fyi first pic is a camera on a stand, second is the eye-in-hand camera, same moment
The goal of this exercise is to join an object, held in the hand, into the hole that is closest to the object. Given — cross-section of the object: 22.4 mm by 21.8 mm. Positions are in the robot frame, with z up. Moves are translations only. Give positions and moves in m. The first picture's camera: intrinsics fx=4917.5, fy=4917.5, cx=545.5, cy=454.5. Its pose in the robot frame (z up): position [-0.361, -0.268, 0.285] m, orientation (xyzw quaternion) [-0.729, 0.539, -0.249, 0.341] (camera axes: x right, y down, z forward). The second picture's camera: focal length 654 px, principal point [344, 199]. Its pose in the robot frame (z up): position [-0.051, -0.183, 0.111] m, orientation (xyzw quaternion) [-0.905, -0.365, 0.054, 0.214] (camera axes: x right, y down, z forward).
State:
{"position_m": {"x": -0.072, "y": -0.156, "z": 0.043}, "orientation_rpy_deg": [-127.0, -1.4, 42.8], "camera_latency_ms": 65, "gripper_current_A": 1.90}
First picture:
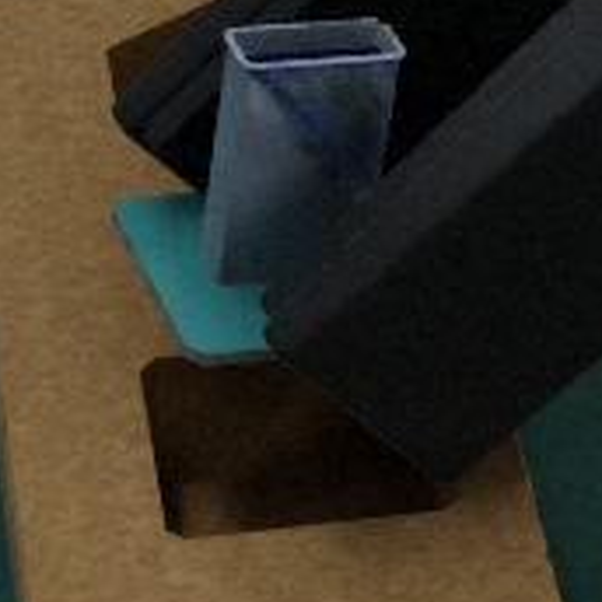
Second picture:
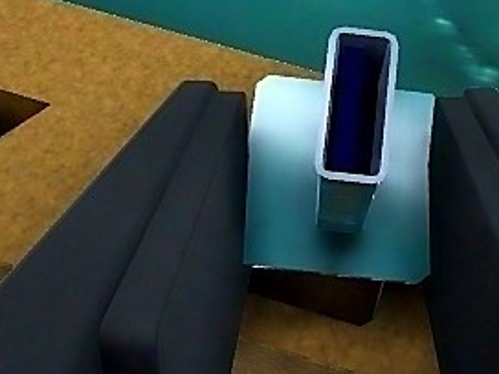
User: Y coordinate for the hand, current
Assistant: -0.156
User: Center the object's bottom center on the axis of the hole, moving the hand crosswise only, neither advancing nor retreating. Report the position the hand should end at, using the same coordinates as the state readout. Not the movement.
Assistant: {"x": -0.075, "y": -0.158, "z": 0.043}
